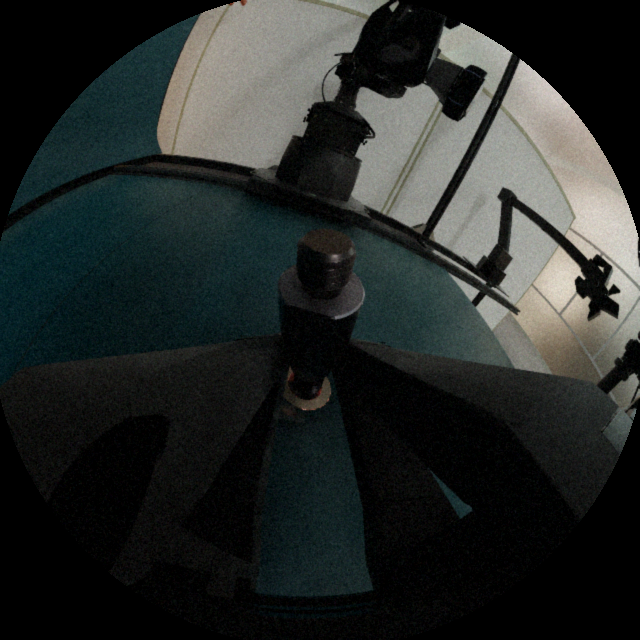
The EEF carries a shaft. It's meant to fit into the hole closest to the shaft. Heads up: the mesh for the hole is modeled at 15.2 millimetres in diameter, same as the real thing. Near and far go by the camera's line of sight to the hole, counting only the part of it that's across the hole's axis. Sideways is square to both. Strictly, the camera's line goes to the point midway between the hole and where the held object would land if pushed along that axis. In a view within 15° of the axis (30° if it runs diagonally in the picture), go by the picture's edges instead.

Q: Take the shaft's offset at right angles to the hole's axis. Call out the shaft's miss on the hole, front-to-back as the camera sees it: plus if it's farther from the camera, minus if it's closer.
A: -2 mm

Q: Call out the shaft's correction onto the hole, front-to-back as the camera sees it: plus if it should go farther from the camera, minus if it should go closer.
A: +2 mm

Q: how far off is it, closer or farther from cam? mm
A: closer, 2 mm

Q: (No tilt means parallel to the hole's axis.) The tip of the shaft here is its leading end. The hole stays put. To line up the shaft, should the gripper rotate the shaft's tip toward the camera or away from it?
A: Rotate the tip 15° toward the camera.

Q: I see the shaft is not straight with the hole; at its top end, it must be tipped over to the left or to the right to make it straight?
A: It must be tipped to the right.

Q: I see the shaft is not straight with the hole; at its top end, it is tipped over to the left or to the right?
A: It is tipped to the left.

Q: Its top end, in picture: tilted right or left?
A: left

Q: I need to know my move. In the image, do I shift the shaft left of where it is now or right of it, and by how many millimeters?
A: Left of it, 1 mm

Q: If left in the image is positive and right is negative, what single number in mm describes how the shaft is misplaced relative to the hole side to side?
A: -1 mm
